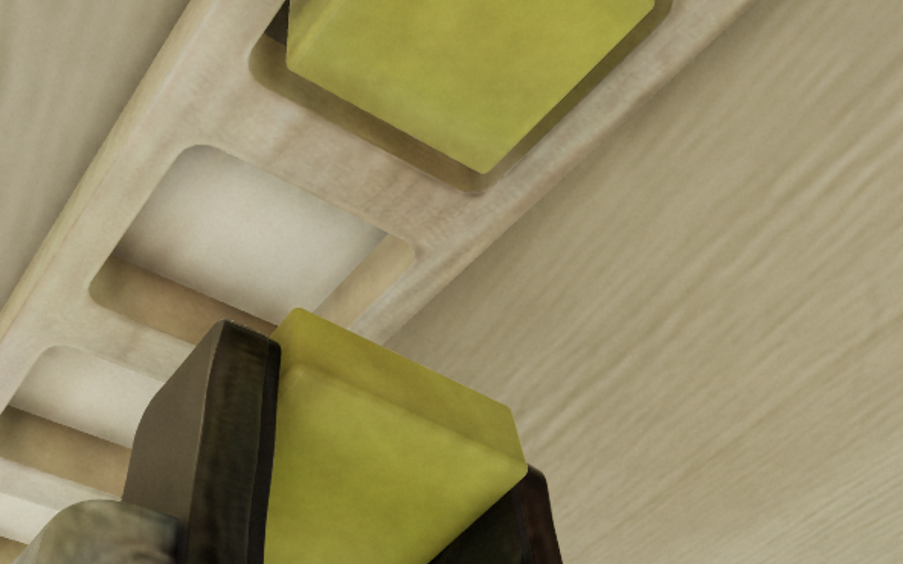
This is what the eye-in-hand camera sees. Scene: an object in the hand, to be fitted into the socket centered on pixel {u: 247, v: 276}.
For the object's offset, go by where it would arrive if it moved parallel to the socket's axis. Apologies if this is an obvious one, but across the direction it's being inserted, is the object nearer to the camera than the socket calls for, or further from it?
nearer
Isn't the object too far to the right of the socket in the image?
Yes
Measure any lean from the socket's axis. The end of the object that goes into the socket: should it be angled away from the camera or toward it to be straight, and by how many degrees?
Toward the camera, 9°
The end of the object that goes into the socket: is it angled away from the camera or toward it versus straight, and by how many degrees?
Away from the camera, 9°
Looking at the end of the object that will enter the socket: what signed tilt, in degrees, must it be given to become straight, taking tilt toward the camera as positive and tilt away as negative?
9°
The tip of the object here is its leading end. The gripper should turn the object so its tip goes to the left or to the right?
So the tip goes to the right.
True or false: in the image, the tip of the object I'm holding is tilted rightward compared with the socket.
False
